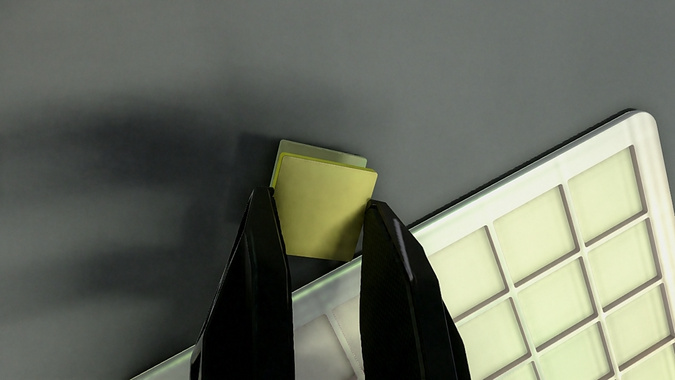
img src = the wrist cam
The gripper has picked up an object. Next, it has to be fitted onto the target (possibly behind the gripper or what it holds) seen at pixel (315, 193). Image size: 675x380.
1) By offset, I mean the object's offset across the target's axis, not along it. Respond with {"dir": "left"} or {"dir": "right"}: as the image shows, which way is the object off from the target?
{"dir": "left"}
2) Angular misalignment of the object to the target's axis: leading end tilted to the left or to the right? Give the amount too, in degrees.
Left, 2°
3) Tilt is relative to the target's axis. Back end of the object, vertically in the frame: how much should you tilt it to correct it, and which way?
5°, up
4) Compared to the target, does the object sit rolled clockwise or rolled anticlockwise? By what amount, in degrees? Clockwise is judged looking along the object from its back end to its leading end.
0°
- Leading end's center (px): [316, 207]
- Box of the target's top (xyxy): [261, 140, 368, 242]
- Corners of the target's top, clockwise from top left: [282, 140], [368, 158], [346, 242], [261, 228]
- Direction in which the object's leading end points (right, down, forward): [-0.30, -0.33, 0.89]
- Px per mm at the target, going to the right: 3.3
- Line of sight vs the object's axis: 27°
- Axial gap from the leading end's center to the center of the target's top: 15.1 mm
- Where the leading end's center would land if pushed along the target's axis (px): [304, 193]
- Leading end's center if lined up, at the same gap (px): [328, 207]
